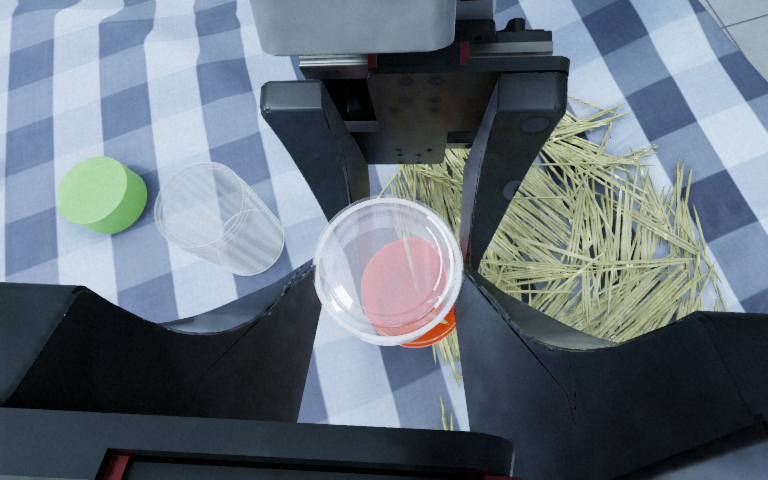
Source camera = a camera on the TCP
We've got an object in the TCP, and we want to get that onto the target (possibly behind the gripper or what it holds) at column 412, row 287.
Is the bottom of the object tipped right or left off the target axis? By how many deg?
5° left

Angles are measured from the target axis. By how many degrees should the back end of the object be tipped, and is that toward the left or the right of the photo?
5°, toward the left.
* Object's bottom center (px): (388, 282)
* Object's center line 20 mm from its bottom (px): (387, 271)
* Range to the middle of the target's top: 17.7 cm

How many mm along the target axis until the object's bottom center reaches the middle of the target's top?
Can't tell exactly when looking along the axis: roughly 2 to 21 mm. A look from the side would help.
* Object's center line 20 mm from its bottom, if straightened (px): (382, 271)
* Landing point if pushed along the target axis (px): (390, 288)
